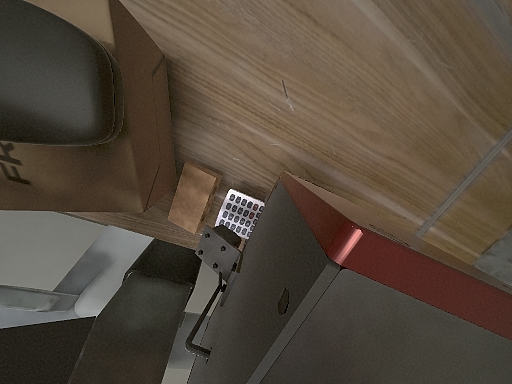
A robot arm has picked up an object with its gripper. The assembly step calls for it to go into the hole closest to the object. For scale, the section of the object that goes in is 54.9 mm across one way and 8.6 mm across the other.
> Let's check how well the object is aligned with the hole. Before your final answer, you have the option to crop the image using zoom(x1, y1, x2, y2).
zoom(170, 130, 280, 240)
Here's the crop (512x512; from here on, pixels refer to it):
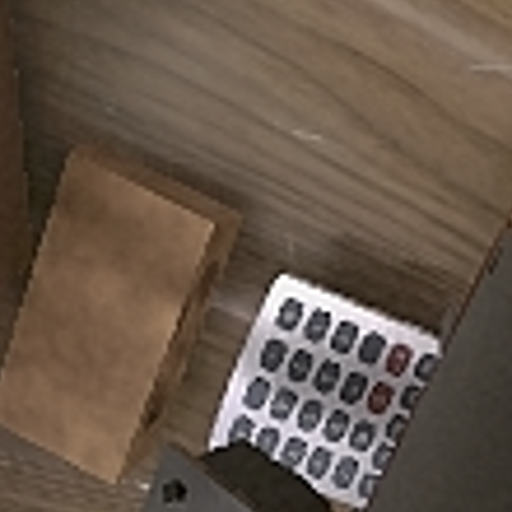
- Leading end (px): [239, 358]
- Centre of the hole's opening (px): [181, 347]
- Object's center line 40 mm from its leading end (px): [376, 413]
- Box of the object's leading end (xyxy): [203, 272, 274, 444]
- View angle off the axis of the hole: 72°
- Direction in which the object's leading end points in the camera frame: [-0.91, -0.39, -0.11]
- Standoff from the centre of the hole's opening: 2.04 cm
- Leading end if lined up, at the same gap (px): [242, 378]
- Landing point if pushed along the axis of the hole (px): [172, 324]
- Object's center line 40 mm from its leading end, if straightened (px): [372, 426]
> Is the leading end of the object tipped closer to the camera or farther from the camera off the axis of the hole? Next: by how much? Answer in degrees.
Closer, 10°
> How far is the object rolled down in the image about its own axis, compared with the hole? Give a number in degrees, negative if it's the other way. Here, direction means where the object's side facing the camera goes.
-2
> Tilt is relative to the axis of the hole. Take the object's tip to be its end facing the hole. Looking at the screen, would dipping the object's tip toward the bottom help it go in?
No
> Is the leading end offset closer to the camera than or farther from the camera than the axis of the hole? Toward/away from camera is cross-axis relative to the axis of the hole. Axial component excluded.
Closer
